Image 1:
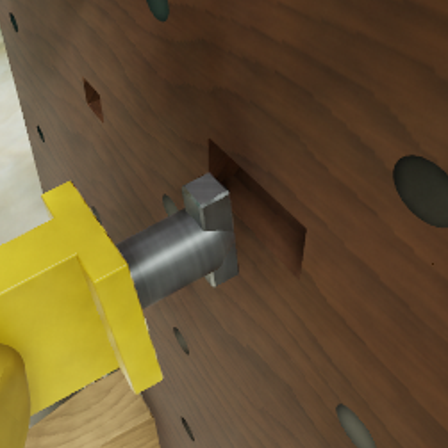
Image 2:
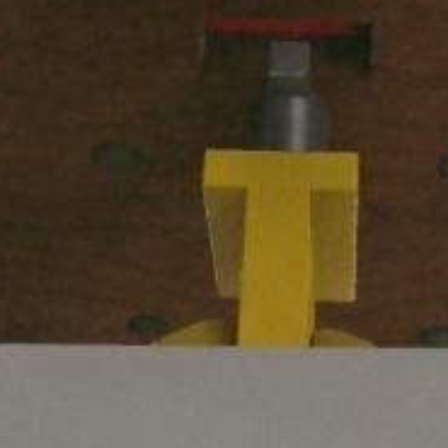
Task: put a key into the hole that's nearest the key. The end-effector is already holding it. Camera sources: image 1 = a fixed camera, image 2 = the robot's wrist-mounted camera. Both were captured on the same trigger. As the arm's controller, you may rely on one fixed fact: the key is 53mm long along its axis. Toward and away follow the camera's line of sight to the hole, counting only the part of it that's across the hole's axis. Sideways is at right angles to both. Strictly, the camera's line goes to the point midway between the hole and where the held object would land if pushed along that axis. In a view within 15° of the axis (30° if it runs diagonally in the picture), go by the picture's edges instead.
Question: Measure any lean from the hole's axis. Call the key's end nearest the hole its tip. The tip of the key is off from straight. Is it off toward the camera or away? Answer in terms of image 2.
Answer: toward

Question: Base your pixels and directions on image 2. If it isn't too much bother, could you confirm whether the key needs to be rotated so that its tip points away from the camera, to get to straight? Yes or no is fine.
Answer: Yes

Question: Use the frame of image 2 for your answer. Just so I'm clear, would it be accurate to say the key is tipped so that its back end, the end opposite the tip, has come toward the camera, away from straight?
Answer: No

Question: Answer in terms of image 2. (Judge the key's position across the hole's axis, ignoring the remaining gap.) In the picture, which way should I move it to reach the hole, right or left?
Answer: left

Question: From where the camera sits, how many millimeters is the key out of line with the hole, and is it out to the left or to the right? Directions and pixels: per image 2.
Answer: 0.8 mm, to the right
